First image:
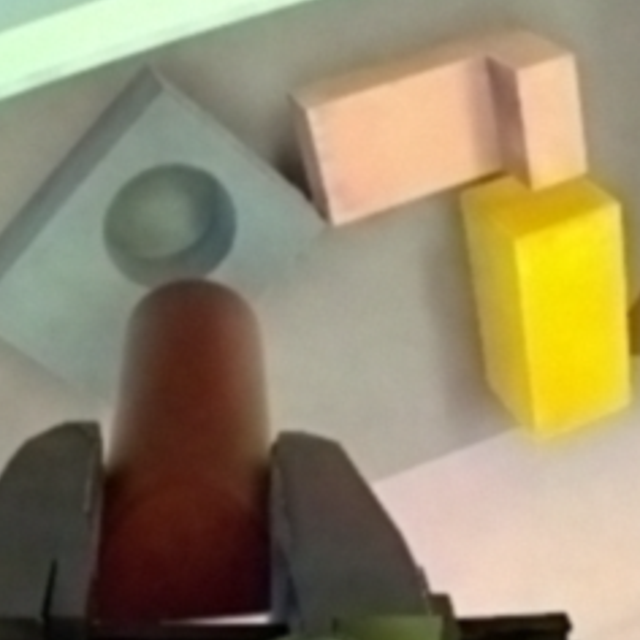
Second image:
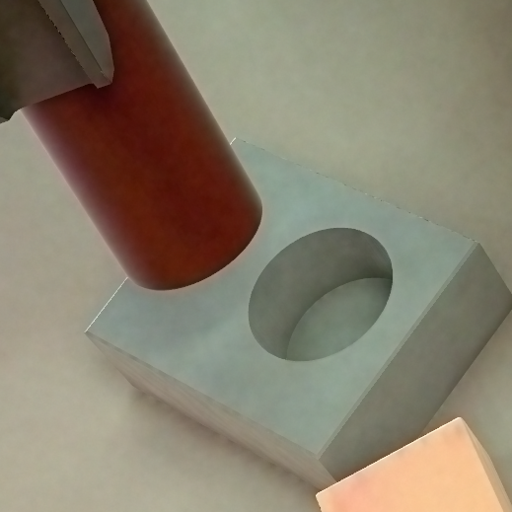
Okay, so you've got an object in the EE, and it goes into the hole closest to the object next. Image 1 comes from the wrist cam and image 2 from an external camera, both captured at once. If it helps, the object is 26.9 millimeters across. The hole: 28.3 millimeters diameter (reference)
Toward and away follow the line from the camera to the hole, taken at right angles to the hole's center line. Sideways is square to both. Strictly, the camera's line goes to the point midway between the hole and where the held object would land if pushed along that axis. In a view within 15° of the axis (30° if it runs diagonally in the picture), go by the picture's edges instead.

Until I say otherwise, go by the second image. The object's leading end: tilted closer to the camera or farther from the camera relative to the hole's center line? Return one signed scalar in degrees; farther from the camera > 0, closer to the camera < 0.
-11
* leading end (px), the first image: (193, 339)
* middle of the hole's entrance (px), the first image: (170, 228)
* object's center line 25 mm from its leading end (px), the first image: (191, 410)
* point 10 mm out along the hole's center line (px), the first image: (180, 247)
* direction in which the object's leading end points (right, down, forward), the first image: [0.00, -0.50, 0.87]
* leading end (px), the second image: (193, 237)
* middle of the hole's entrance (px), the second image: (319, 293)
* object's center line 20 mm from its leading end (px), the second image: (141, 151)
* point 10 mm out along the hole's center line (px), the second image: (296, 263)
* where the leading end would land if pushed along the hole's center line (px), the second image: (253, 311)
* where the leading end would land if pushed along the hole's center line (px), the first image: (169, 285)
